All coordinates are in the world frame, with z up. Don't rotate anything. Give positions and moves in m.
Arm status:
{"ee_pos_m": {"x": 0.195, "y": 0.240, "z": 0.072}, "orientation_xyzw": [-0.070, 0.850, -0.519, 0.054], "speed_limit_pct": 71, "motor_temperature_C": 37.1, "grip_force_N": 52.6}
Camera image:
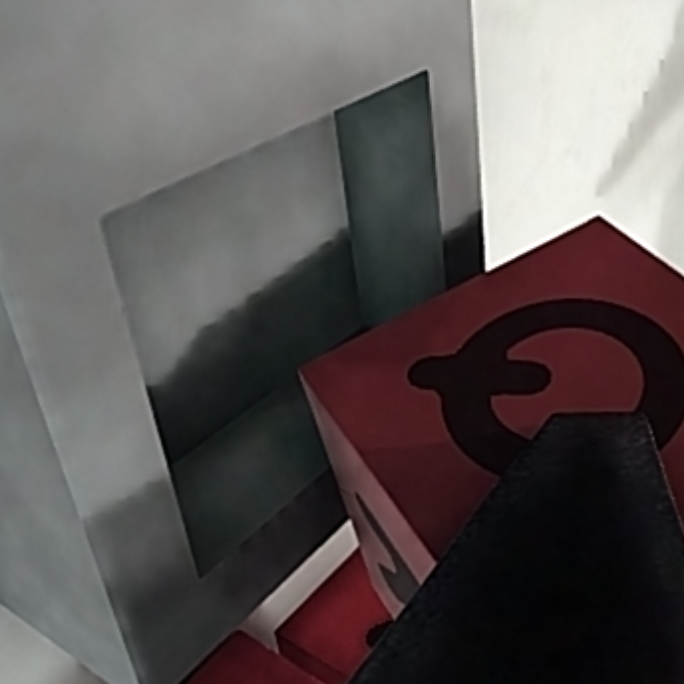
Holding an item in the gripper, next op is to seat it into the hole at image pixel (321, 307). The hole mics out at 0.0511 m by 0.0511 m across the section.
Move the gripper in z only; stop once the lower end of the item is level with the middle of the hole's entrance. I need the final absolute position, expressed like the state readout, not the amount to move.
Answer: {"x": 0.195, "y": 0.240, "z": 0.061}
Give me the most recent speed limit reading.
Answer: 71%
